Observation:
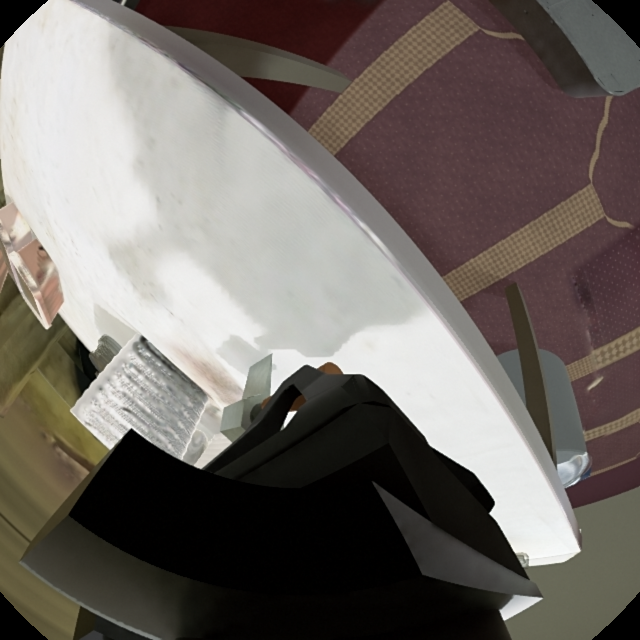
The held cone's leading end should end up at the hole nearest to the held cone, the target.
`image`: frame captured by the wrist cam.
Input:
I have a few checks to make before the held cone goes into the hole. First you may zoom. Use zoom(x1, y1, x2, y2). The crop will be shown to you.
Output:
zoom(210, 360, 310, 460)
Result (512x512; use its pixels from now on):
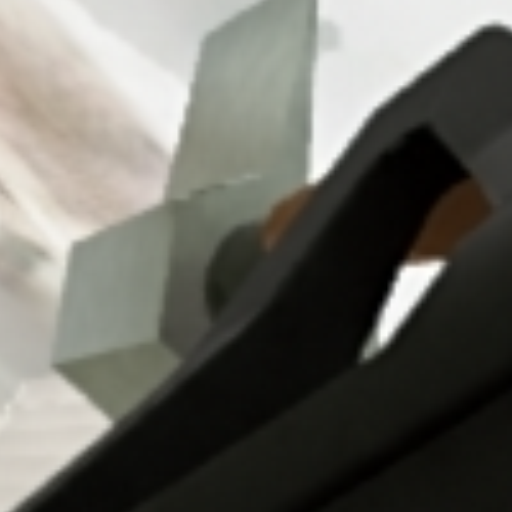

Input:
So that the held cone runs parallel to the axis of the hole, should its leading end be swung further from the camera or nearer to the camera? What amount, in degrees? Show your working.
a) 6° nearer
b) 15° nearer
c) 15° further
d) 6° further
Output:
If it were straight, the held cone would be seen about 31° from end-on
It's seen about 46° from end-on
Its rear end leans 46 - 31 = 15° further from the camera, so its leading end points nearer to the camera
=> c
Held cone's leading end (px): (287, 243)
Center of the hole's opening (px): (278, 296)
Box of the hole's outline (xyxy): [203, 217, 349, 378]
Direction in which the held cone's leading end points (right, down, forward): [-0.79, 0.41, 0.45]
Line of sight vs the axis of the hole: 30°
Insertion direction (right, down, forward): [-0.63, 0.40, 0.67]
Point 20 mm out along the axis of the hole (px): (393, 264)
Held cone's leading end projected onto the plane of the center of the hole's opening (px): (261, 252)
